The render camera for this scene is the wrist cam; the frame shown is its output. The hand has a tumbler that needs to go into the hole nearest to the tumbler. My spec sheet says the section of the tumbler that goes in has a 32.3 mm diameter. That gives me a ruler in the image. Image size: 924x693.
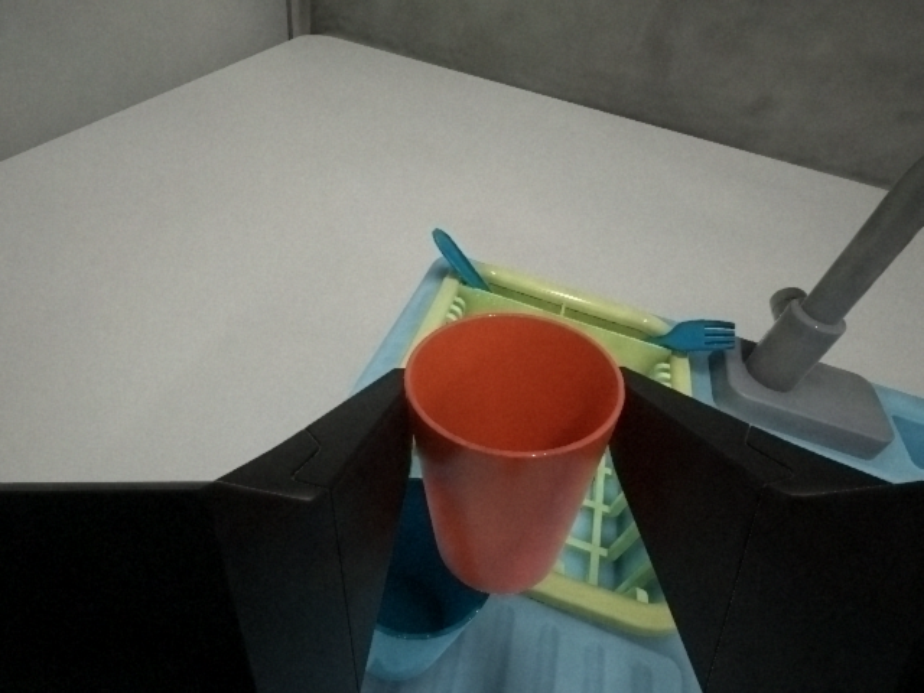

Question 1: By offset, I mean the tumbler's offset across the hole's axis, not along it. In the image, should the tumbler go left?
Yes

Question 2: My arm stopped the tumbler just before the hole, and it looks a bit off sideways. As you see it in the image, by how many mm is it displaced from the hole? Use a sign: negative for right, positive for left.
-17.5 mm

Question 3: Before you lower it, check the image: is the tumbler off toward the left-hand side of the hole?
No

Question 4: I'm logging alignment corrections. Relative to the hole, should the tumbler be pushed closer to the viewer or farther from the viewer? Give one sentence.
It should be pushed closer to the viewer.

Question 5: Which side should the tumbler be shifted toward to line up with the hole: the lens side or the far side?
the lens side

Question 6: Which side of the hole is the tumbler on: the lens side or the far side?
the far side

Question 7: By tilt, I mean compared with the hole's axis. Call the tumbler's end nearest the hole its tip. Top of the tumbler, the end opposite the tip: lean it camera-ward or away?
Camera-ward

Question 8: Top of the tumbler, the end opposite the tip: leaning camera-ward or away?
Away

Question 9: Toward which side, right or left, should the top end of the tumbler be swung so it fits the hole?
right

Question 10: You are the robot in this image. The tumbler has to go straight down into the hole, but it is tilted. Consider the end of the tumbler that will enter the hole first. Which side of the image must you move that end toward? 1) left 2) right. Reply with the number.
1

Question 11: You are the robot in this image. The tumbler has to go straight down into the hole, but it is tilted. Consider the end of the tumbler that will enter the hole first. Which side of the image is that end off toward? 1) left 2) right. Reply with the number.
2
